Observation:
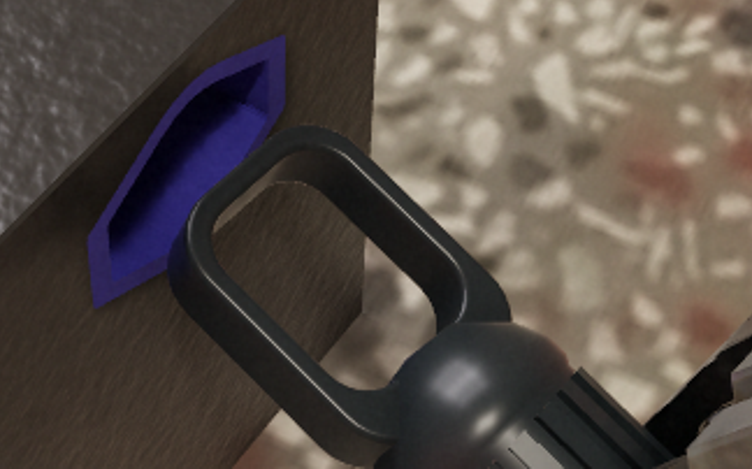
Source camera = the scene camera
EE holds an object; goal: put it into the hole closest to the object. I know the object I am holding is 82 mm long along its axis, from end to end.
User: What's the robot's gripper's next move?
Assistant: Swing the object's tail end 15.0° up in the image and 13.9° toward the camera, pivoting on its leading end. Then push it straight in.

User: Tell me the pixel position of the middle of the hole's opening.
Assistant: [191, 168]

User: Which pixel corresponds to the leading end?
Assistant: [226, 182]

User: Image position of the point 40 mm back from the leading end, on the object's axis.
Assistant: [467, 419]

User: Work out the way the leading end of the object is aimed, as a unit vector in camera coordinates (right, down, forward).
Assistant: [-0.71, -0.68, 0.19]

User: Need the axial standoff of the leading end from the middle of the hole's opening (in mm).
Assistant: 4.8 mm

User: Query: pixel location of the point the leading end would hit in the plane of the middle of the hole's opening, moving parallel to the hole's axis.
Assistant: [195, 164]

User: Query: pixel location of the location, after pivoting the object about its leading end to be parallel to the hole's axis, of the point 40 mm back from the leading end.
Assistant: [511, 342]

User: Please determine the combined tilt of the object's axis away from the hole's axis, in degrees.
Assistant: 20.4°
